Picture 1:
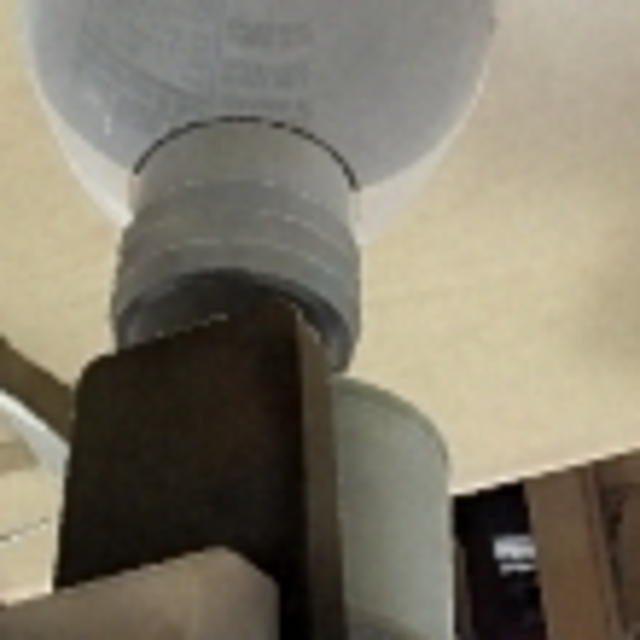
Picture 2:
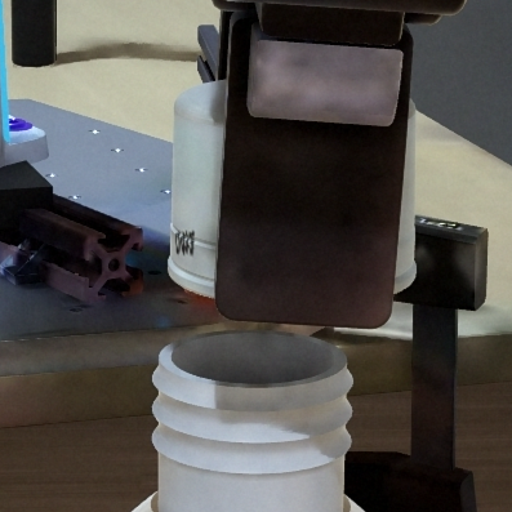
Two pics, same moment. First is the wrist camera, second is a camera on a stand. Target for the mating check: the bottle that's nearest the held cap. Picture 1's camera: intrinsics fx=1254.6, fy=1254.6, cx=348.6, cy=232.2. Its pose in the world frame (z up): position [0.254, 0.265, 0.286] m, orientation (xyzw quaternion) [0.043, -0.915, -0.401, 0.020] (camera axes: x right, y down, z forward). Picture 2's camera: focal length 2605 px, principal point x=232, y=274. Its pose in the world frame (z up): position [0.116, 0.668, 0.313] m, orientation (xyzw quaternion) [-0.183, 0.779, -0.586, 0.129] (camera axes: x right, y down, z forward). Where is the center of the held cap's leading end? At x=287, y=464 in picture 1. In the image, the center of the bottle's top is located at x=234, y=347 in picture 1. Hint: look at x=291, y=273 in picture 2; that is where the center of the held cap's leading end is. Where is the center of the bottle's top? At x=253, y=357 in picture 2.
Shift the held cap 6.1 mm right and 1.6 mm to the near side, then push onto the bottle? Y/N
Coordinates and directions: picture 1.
No. That move goes the wrong way. Shift the held cap 6.1 mm left and 1.6 mm to the near side. Then slide it straight on.
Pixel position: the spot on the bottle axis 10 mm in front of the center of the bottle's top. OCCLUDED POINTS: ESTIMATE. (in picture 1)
x=228, y=427
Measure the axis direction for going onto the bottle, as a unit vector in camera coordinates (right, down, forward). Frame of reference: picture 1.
[0.00, -0.74, 0.68]
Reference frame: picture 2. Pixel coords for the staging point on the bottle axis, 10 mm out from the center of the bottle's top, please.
x=254, y=285
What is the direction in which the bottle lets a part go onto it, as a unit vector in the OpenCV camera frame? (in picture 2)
[-0.01, 0.96, 0.28]
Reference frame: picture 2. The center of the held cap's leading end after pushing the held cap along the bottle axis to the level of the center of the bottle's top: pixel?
x=289, y=367
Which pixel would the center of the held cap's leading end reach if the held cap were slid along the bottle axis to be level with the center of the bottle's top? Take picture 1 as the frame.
x=291, y=359
